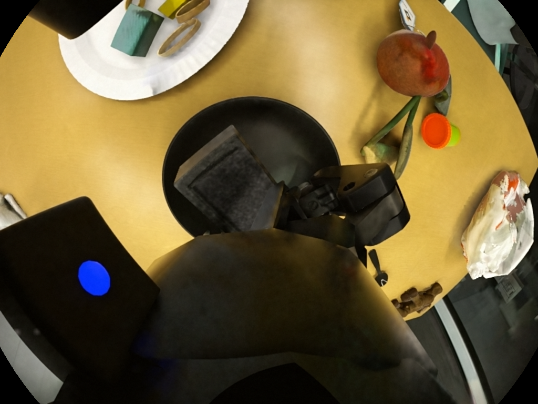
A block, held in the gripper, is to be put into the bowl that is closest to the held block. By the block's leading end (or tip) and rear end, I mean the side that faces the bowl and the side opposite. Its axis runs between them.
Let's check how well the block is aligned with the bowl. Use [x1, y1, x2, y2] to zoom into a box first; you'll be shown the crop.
[90, 10, 410, 330]
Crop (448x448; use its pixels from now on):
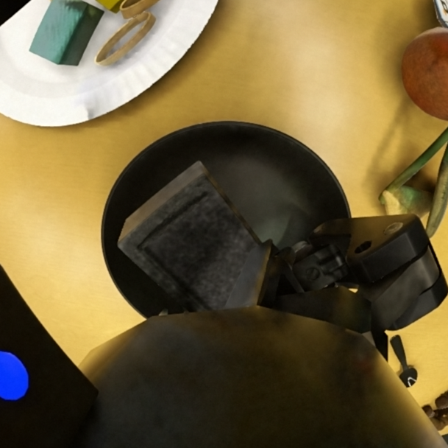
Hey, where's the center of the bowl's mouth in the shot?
(227, 256)
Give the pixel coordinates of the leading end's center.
(229, 268)
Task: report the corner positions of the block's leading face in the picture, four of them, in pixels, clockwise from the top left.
(125, 219), (198, 159), (308, 304), (251, 341)
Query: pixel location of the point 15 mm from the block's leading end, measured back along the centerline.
(234, 282)
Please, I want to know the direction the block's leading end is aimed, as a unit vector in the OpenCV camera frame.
[-0.23, -0.52, 0.82]
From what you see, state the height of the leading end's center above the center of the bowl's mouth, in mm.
16.3 mm
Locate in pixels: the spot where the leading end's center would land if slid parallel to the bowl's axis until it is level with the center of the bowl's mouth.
(229, 253)
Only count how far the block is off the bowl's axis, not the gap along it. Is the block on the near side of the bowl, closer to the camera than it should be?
Yes
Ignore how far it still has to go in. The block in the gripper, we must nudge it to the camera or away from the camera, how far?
Away from the camera, 2.0 mm.
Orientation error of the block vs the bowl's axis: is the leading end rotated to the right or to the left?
left
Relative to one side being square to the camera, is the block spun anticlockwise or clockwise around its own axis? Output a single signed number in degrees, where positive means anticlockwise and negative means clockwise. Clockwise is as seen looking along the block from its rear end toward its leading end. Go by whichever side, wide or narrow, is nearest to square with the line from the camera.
+20
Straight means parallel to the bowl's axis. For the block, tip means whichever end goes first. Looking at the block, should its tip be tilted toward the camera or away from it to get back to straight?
toward
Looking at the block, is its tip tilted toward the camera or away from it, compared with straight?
away
